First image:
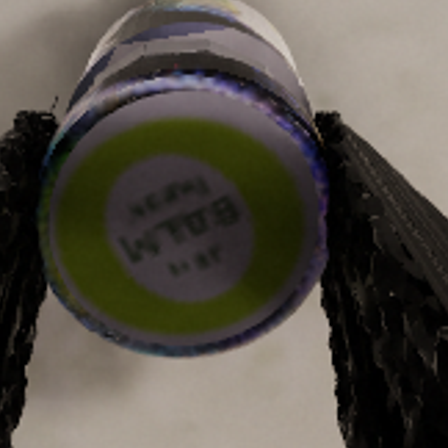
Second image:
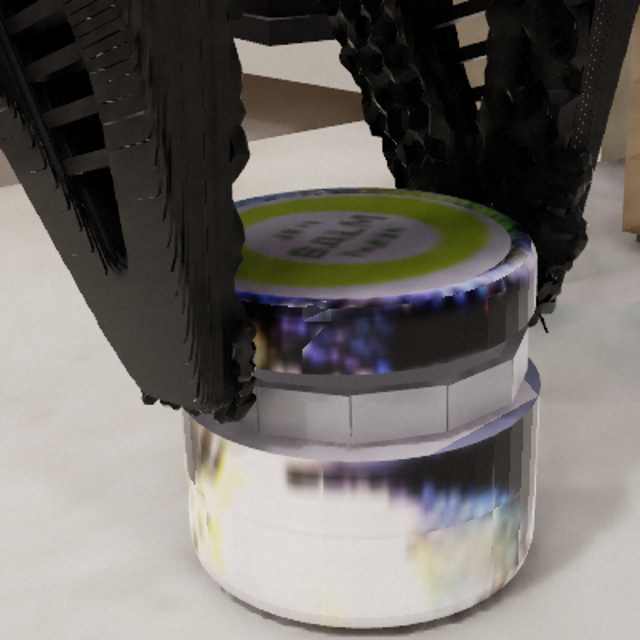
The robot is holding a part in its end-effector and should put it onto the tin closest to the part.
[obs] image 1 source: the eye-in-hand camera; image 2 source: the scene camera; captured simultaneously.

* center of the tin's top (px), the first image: [185, 166]
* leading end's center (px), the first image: [183, 193]
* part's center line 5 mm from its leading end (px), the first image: [182, 214]
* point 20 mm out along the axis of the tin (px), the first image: [180, 264]
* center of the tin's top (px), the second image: [356, 326]
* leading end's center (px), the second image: [342, 298]
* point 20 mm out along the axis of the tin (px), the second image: [352, 138]
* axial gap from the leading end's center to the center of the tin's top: 2.5 mm
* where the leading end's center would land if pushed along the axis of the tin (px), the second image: [343, 320]
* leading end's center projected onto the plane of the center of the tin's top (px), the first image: [183, 182]
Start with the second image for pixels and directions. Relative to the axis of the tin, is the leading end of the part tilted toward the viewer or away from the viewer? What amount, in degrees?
1 degree away
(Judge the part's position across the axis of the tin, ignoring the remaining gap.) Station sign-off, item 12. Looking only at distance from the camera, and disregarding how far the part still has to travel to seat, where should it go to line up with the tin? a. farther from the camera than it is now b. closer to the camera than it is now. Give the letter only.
b
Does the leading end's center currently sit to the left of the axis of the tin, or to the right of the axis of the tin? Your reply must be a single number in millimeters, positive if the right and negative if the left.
-1.4
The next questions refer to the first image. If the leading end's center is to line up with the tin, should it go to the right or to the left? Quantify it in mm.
0.1 mm right
